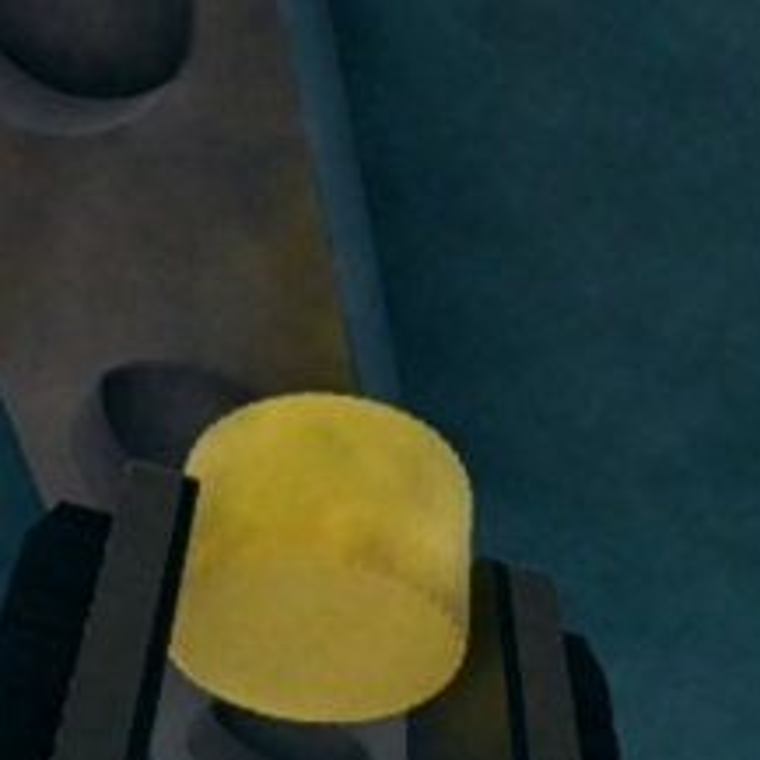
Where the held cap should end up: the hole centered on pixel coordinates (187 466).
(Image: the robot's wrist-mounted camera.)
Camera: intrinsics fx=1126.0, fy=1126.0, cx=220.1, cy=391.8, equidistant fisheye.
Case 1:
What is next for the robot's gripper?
Tilt the held cap's tail end 11° left and 5° toward the camera, pivoting on its leading end. Shift the held cap 15.7 mm left and 16.4 mm away from the camera. Then guide it straight in.

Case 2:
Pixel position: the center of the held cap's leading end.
[327, 493]

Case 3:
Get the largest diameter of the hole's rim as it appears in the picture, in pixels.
255 px

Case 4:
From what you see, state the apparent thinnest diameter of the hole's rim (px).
182 px

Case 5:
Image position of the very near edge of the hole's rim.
[221, 373]

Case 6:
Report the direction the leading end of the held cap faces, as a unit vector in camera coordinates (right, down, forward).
[0.15, -0.70, 0.70]

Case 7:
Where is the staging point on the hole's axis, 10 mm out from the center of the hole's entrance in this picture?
[159, 519]

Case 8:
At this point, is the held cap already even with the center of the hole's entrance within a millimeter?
no

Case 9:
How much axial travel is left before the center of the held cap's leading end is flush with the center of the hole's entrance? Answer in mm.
12.1 mm

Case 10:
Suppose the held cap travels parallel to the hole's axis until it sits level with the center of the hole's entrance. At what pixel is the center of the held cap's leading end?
[351, 424]
